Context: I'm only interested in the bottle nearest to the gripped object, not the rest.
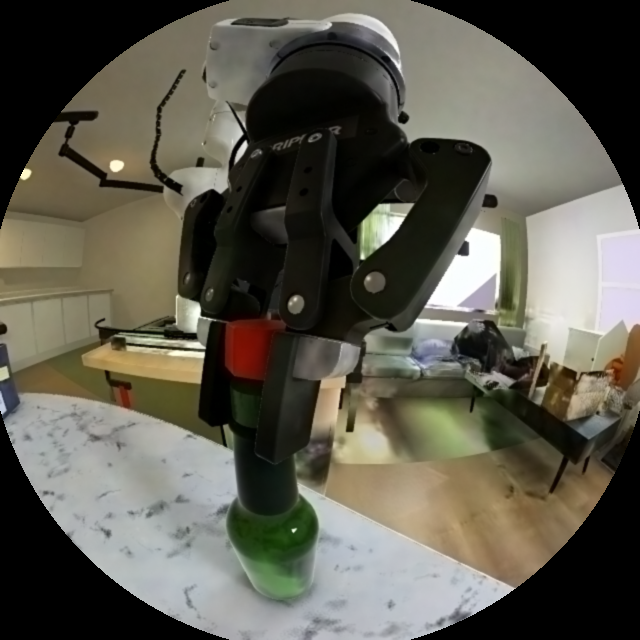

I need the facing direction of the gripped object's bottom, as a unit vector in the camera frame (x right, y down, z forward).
[-0.06, 0.99, 0.12]
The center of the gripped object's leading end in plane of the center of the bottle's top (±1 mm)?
no
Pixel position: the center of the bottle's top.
x=259, y=382
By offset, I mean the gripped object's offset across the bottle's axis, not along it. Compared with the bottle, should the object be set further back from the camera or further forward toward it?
Further forward
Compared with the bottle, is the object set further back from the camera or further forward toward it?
Further back
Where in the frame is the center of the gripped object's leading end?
x=262, y=366
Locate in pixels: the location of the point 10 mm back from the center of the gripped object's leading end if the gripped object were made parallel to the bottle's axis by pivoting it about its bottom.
x=262, y=337
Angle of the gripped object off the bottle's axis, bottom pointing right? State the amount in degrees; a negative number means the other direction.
0
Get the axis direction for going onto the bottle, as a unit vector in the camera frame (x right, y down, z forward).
[-0.06, 0.99, 0.13]
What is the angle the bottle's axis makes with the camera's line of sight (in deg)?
66
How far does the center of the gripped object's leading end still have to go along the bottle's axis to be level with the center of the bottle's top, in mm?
4.8 mm
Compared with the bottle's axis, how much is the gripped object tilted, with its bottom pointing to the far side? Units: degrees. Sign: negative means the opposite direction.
0
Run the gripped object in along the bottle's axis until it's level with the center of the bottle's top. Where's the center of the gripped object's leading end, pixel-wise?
x=262, y=379
